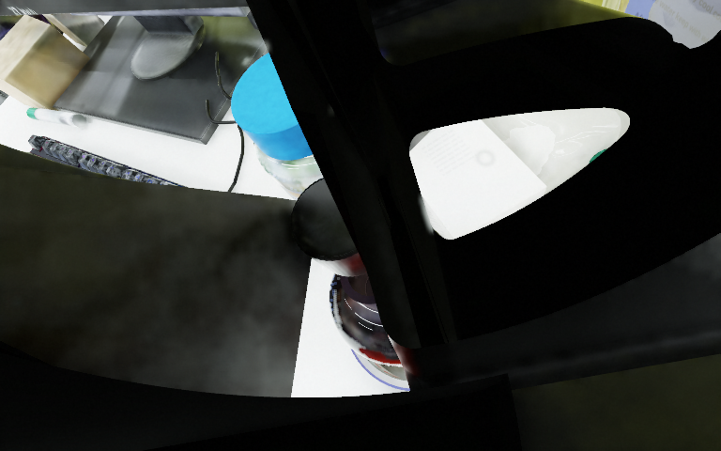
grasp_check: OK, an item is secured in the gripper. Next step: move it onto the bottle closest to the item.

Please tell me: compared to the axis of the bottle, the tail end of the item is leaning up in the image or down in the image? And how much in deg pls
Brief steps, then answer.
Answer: Leading end at (353, 237)
20 mm back along its center line: (334, 213)
If it were straight, that would be at (331, 211)
The difference has a component of 3.0 px down in the image
At about 3.25 px/mm, that's 3.0 / 3.25 = 0.9 mm
Its tail end leans asin(0.9 / 20) = 3° that way, so its leading end points up in the image
Final answer: Down, 3°
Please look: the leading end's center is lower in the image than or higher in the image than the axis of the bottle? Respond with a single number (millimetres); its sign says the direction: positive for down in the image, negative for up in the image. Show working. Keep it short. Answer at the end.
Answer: Leading end at (353, 237), bottle at (370, 271)
Gap along the axis ≈ 10.4 mm
Pushed straight on, it lands at (362, 247)
Its miss has a component of 25.1 px up in the image
Scale that way ≈ 2.73 px/mm
Offset = 25.1 / 2.73 = 9.2 mm
Final answer: -9.2
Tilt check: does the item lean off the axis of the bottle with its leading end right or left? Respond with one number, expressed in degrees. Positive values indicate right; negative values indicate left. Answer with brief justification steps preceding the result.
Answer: Leading end at (353, 237)
20 mm back along its center line: (334, 213)
If it were straight, that would be at (331, 211)
The difference has a component of 2.7 px right
At about 3.43 px/mm, that's 2.7 / 3.43 = 0.8 mm
Its tail end leans asin(0.8 / 20) = 2° that way, so its leading end points left
Final answer: -2
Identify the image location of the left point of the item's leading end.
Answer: (314, 240)
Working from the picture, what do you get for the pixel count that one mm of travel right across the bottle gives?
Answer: 2.8
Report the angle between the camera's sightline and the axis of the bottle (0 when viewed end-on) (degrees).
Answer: 22°
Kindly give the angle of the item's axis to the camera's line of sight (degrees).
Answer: 25°
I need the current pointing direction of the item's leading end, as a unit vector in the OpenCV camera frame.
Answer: [0.24, 0.35, 0.90]
